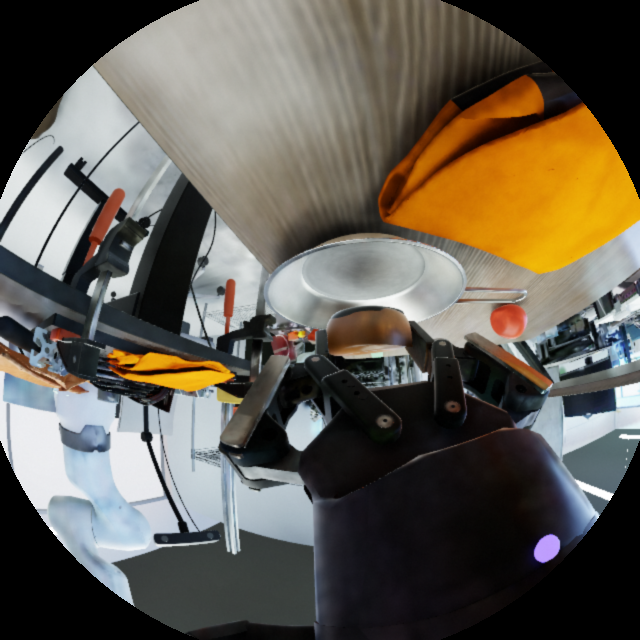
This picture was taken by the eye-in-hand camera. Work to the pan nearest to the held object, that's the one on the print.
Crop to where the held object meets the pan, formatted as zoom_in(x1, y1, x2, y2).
zoom_in(110, 80, 470, 440)
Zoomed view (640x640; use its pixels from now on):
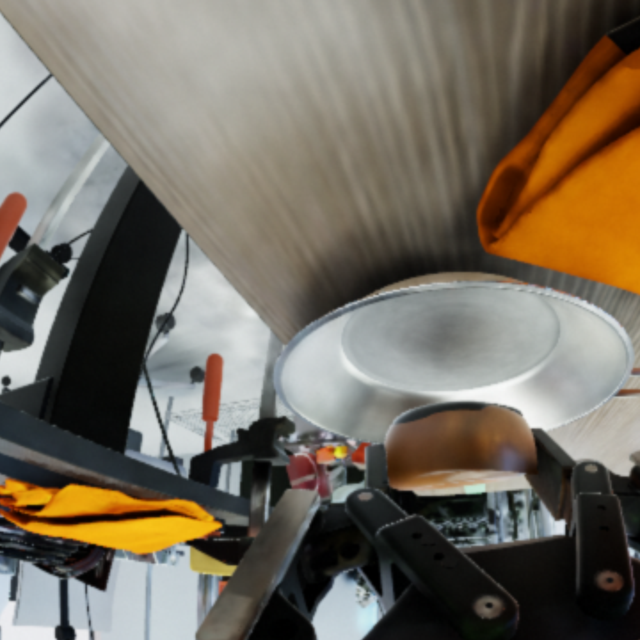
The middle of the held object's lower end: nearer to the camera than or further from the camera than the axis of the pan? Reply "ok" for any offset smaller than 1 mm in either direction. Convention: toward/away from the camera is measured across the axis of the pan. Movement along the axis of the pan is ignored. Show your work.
Leading end at (456, 412), pan at (455, 395)
Gap along the axis ≈ 3.2 mm
Pushed straight in, it lands at (456, 405)
Its miss has a component of 9.4 px further from the camera
Scale that way ≈ 0.99 px/mm
Offset = 9.4 / 0.99 = 9.5 mm
So: Further
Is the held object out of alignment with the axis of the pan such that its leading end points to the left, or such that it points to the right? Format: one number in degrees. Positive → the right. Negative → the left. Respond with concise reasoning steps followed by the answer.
Leading end at (456, 412)
20 mm back along its center line: (461, 462)
If it were straight, that would be at (460, 461)
The difference has a component of 1.0 px to the right
At about 2.56 px/mm, that's 1.0 / 2.56 = 0.4 mm
Its back end leans asin(0.4 / 20) = 1° that way, so its leading end points to the left
So: -1
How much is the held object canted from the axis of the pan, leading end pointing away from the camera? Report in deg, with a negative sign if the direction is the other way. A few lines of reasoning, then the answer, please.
If it were straight, the held object would be seen about 69° from end-on
It's seen about 77° from end-on
Its back end leans 77 - 69 = 8° further from the camera, so its leading end points nearer to the camera
So: -8
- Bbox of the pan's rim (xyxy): [282, 290, 624, 445]
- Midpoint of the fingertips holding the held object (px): (455, 454)
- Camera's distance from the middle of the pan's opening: 16.1 cm
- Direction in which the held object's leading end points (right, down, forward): [-0.05, -0.98, 0.21]
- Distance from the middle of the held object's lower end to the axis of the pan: 9.5 mm
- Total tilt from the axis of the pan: 8 degrees
